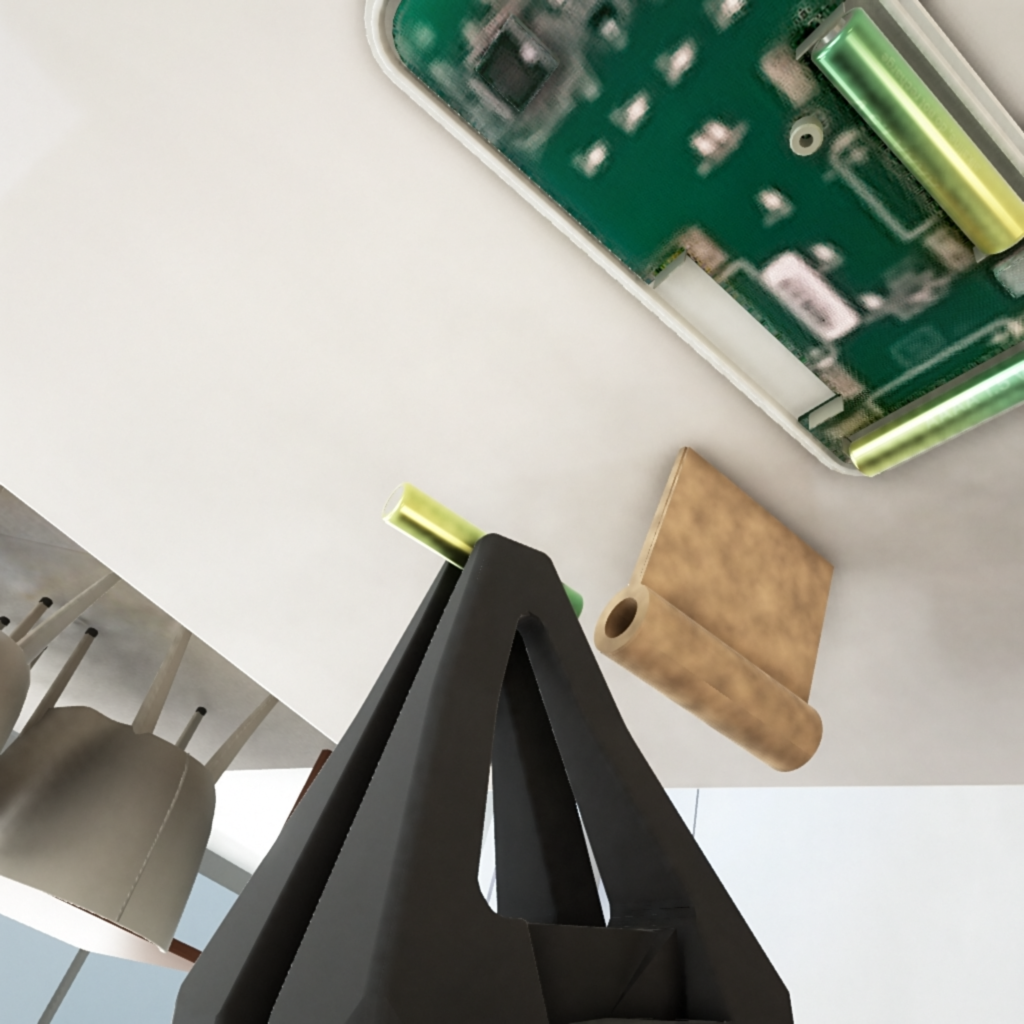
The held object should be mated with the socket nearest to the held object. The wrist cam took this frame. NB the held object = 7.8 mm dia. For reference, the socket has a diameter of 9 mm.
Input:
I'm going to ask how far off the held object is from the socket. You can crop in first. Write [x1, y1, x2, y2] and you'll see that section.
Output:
[500, 570, 630, 700]
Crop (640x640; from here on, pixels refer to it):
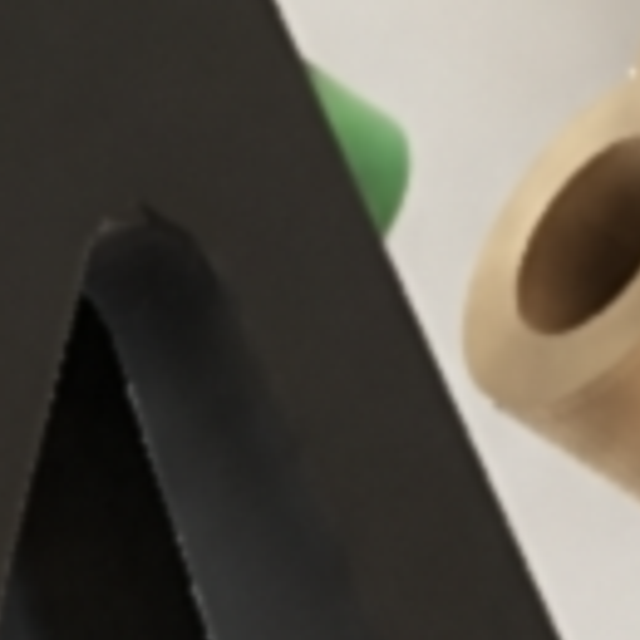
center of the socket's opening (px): (594, 234)
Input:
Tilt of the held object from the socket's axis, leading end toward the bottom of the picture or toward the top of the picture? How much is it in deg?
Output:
2 degrees up
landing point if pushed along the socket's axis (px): (533, 333)
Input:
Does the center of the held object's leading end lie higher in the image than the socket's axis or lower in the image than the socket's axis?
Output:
lower
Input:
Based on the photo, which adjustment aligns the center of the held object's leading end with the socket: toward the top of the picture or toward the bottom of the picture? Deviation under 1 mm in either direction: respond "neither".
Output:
up
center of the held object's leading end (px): (363, 216)
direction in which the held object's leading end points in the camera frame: [0.76, 0.51, 0.41]
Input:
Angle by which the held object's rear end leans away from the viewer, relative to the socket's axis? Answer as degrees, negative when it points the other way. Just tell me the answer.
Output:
-6
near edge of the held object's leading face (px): (408, 249)
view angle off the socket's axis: 61 degrees
